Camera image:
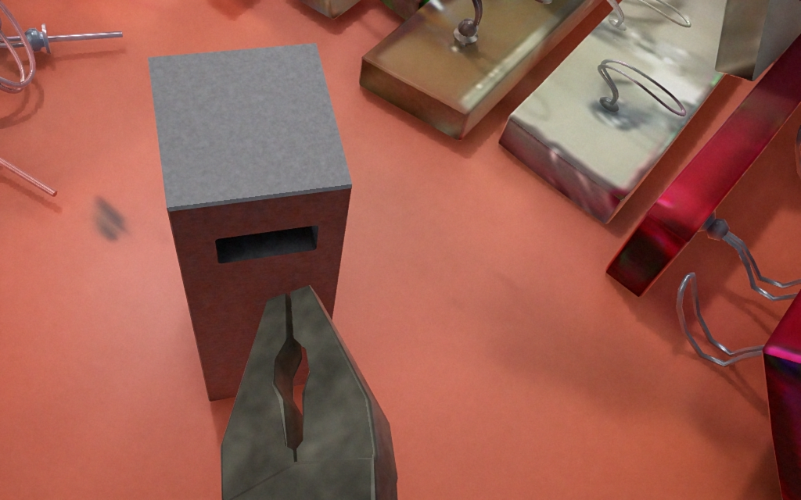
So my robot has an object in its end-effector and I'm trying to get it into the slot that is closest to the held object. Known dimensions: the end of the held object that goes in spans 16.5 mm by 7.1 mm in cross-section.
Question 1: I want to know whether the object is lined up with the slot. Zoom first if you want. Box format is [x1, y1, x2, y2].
[60, 90, 470, 500]
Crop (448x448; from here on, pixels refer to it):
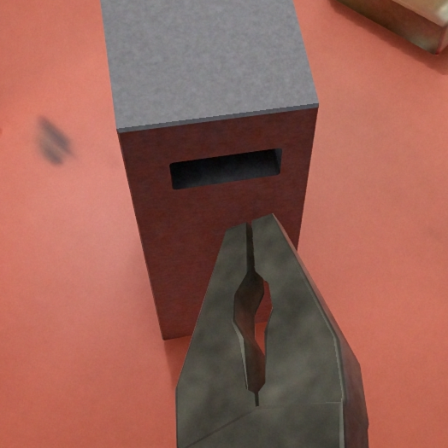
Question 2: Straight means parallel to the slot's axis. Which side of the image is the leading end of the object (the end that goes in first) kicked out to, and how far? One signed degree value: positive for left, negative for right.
-5°
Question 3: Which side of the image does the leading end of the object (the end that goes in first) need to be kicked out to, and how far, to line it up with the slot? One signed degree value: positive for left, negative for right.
5°
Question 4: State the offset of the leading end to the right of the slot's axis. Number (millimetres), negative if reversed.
2.7
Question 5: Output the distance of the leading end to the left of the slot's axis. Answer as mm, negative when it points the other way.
-2.7
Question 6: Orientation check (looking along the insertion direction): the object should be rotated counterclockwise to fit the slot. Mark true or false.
False
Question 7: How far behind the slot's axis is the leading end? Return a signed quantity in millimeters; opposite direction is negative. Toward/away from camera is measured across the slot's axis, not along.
-1.6
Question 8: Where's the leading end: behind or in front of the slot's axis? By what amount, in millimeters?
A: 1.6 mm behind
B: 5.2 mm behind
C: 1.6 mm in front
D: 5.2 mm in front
C
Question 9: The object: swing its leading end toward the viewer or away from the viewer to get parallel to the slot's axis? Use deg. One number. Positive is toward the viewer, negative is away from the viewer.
11
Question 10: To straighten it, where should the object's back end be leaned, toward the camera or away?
It should be leaned away from the camera.
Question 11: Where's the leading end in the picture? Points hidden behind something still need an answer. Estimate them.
(254, 227)
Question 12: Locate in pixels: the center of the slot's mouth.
(226, 169)
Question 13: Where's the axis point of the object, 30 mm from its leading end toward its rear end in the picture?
(270, 397)
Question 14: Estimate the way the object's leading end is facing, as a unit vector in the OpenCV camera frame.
[-0.16, -0.76, 0.63]
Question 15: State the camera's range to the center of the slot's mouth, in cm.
15.0 cm
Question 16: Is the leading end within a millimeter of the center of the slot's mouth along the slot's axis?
No
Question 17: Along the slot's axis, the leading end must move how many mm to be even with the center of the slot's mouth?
12.5 mm
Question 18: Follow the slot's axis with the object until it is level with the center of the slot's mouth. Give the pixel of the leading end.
(241, 161)
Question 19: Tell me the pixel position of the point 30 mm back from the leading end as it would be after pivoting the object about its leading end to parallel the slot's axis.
(290, 408)
